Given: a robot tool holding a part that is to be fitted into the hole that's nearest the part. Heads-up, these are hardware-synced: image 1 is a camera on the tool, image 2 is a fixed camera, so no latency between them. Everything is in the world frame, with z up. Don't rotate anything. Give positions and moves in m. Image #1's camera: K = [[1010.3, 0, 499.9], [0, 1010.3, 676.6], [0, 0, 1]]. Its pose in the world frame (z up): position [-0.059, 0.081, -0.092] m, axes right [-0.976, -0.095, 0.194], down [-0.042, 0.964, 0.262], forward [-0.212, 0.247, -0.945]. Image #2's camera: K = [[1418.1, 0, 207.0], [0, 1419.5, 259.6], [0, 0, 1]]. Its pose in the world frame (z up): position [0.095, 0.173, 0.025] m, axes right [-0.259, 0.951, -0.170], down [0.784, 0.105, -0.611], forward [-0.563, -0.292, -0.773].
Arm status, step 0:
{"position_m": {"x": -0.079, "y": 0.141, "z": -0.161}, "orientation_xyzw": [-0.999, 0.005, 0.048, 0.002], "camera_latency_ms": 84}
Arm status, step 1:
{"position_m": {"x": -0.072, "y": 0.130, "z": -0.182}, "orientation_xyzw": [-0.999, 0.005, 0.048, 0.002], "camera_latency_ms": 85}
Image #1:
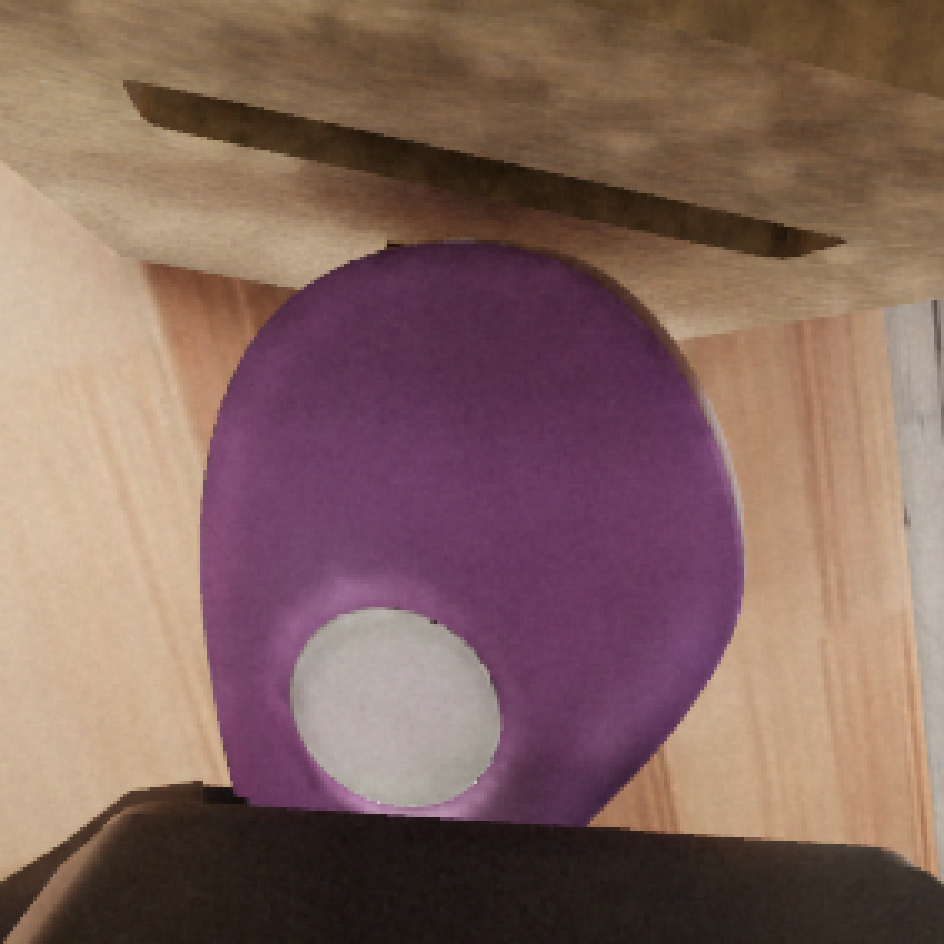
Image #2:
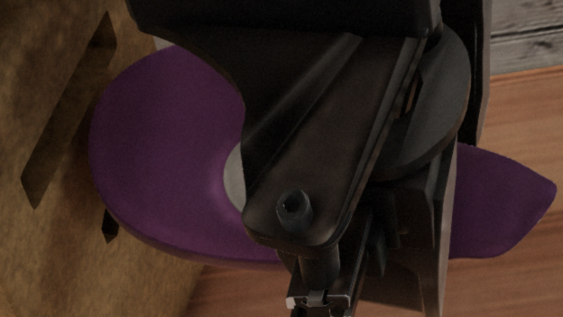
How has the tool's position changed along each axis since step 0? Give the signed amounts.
{"x": 0.007, "y": -0.011, "z": -0.021}
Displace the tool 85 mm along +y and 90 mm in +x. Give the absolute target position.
{"x": 0.018, "y": 0.215, "z": -0.182}
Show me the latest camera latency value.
85 ms
